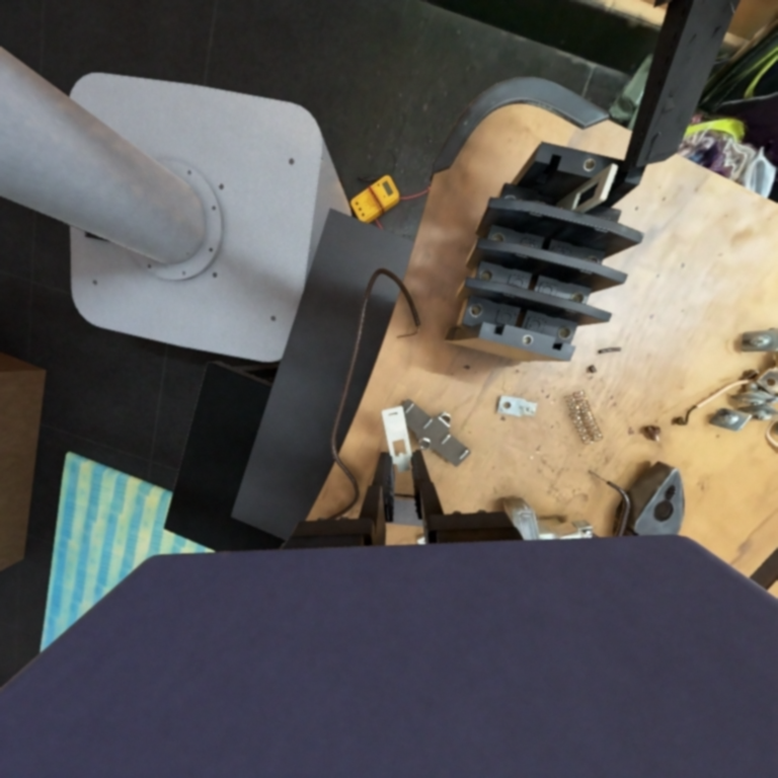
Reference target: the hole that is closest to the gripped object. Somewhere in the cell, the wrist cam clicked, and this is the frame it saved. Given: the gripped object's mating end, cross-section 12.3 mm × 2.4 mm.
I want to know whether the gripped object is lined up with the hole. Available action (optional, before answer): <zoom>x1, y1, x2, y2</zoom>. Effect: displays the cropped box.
<zoom>310, 370, 460, 520</zoom>
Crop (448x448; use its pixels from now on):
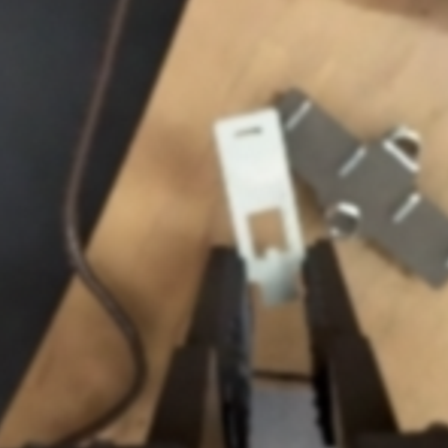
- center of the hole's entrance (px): [279, 376]
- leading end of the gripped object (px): [280, 301]
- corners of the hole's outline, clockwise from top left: [247, 368], [312, 374], [313, 384], [246, 378]
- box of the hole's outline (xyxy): [246, 368, 313, 384]
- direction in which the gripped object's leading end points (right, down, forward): [0.19, 0.97, 0.15]
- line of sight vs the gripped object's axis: 62°
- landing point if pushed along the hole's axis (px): [277, 359]
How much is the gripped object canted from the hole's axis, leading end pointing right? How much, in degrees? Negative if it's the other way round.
+13
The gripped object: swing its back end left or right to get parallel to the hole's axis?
right
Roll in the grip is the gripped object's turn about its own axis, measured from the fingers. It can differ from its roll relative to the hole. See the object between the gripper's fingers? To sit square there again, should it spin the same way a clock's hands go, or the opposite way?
It should spin the same way as a clock's hands, by 10°.
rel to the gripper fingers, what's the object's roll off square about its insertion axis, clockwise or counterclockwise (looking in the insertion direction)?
counterclockwise
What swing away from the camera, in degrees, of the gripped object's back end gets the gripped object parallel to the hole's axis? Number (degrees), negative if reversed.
+2
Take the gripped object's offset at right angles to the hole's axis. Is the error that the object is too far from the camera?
Yes
